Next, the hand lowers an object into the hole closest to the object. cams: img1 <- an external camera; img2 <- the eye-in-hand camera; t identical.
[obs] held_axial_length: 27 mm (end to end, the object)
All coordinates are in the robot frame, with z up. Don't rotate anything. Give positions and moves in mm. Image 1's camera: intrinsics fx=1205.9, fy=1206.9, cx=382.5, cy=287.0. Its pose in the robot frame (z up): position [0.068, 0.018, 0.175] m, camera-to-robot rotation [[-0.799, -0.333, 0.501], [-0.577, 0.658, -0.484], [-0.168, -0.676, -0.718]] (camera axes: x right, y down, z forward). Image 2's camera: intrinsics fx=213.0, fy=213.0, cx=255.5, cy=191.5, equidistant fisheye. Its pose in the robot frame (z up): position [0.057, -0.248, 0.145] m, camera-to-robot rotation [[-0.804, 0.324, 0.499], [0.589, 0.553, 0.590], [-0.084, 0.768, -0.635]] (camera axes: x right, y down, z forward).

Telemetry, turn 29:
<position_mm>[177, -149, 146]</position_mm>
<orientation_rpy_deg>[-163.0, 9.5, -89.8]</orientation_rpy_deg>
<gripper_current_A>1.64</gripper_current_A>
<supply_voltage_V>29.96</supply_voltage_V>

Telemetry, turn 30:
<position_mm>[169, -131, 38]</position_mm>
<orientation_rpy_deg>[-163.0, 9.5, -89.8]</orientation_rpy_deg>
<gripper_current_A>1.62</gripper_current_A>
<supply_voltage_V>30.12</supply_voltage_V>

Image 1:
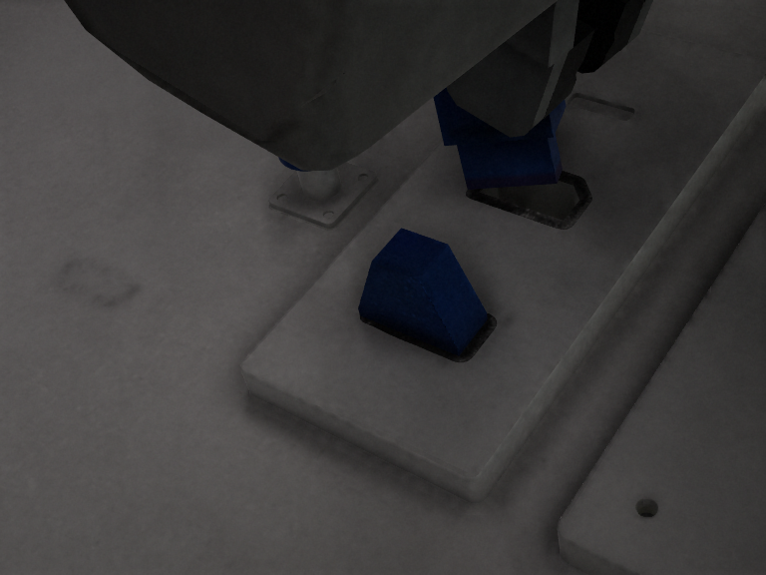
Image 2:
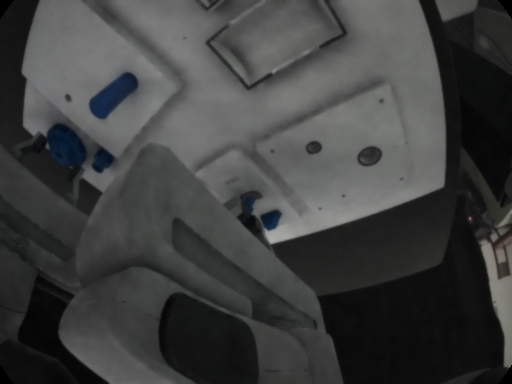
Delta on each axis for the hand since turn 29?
[-8, 18, -108]
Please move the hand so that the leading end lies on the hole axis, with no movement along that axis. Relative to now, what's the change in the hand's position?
[-3, 0, 0]
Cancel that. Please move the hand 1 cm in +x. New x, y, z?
[179, -131, 38]
